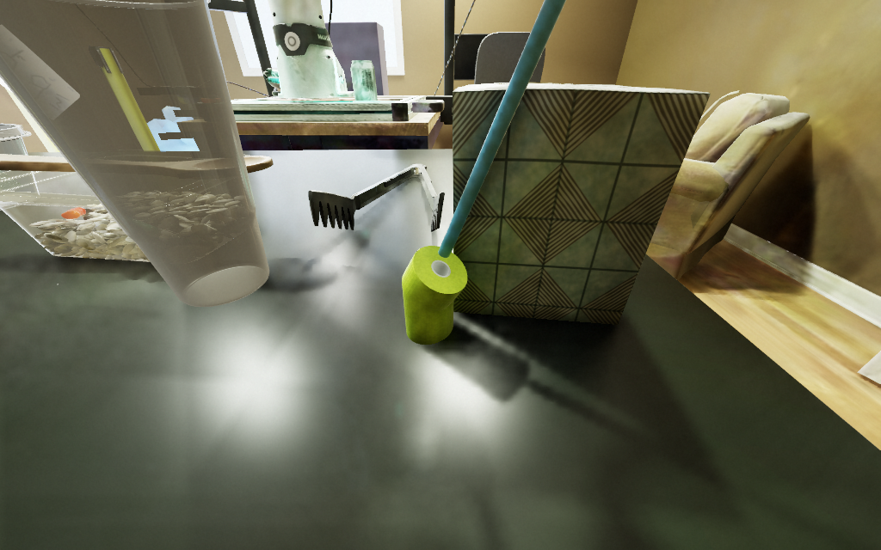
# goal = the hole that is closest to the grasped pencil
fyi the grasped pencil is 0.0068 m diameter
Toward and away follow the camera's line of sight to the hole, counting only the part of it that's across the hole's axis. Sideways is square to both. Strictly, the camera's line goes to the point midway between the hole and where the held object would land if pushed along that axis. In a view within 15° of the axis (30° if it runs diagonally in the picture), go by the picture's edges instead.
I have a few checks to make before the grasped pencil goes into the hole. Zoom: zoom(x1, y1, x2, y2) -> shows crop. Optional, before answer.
zoom(410, 190, 510, 290)
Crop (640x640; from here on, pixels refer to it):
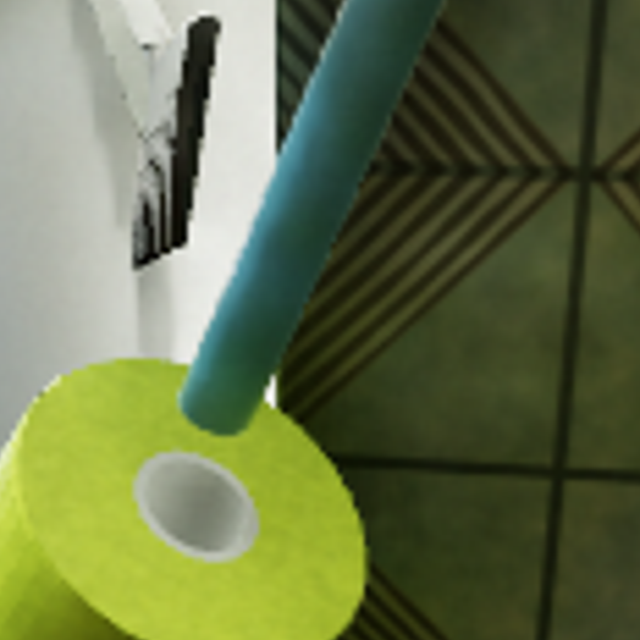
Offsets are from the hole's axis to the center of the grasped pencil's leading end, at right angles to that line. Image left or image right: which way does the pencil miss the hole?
Image left
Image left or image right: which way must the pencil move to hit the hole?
Image right
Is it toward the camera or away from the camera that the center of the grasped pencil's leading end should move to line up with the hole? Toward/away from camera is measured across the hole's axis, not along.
toward
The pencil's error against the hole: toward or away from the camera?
Away
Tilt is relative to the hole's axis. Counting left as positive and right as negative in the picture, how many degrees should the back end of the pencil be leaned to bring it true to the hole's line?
-9°
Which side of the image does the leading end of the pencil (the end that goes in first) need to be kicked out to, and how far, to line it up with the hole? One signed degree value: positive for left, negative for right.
9°
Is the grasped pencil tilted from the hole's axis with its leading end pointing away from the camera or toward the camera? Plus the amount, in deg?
toward, 11 degrees
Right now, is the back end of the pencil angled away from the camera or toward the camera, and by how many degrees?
Away from the camera, 11 degrees
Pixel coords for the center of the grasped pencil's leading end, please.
x=211, y=418
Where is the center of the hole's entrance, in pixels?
x=197, y=505
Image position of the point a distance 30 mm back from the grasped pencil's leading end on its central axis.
x=346, y=110
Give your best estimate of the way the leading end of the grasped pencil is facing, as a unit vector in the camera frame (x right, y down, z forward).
[-0.34, 0.75, 0.57]
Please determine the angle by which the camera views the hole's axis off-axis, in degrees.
45 degrees
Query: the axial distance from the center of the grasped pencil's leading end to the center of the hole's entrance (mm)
5.2 mm
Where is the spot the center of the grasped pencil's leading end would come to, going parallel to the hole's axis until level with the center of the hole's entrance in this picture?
x=186, y=455
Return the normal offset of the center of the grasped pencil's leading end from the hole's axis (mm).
5.4 mm
